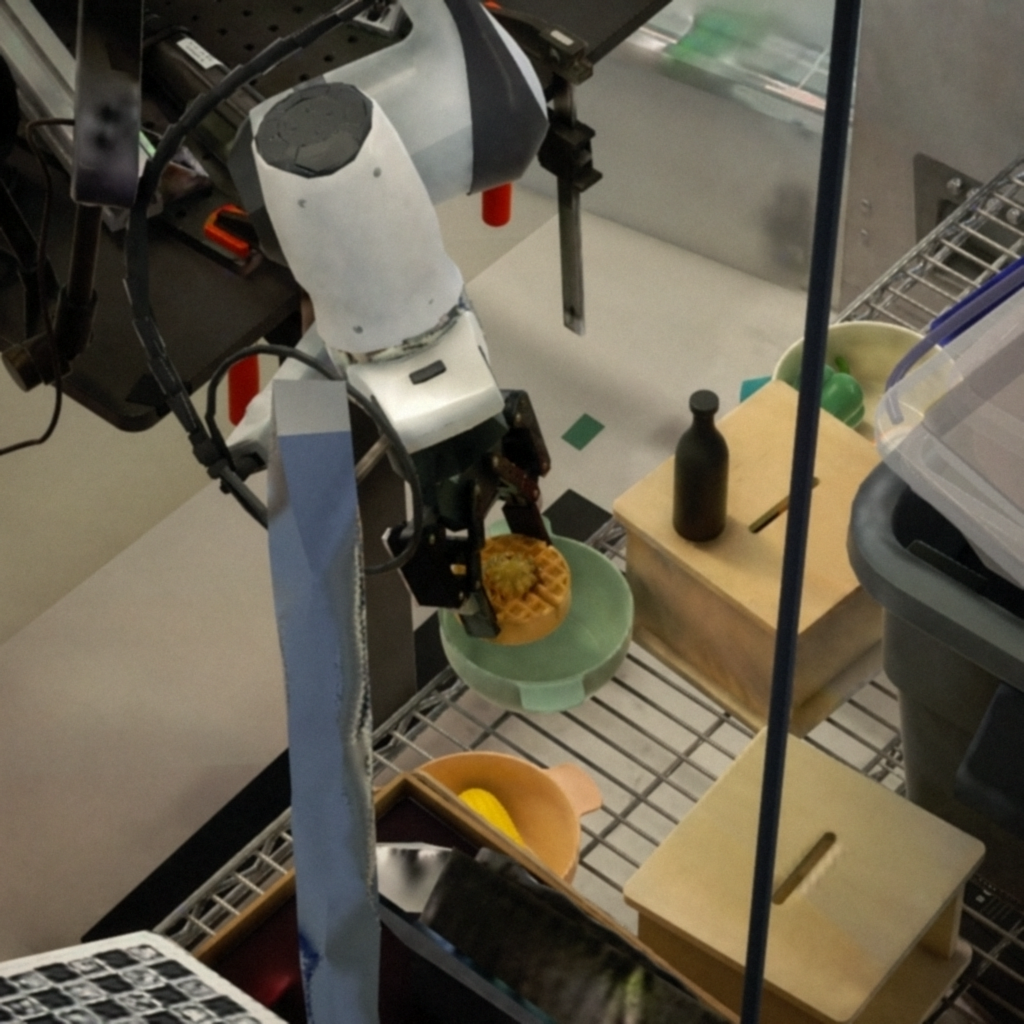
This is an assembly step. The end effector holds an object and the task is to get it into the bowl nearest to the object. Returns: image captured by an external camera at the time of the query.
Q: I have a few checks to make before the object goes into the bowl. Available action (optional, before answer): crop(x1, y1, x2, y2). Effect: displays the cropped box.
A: crop(260, 350, 670, 760)
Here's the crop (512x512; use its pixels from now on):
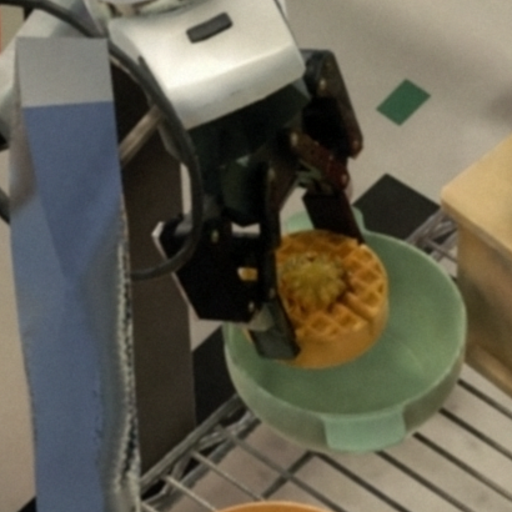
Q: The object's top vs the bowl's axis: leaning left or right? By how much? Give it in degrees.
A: Right, 0.7°
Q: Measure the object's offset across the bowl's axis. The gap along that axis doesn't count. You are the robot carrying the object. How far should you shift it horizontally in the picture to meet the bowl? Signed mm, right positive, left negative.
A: +15.0 mm
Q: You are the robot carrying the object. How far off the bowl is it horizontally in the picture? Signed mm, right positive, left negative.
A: -15.0 mm
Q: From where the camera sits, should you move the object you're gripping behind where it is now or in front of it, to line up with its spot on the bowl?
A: In front
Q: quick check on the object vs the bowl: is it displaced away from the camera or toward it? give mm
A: away from the camera, 4.8 mm
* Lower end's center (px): (313, 312)
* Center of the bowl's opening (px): (344, 322)
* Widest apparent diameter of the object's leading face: 146 px
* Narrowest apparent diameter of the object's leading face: 113 px
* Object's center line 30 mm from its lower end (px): (314, 272)
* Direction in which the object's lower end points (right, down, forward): [-0.01, 0.66, 0.75]
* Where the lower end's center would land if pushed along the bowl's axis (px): (313, 315)
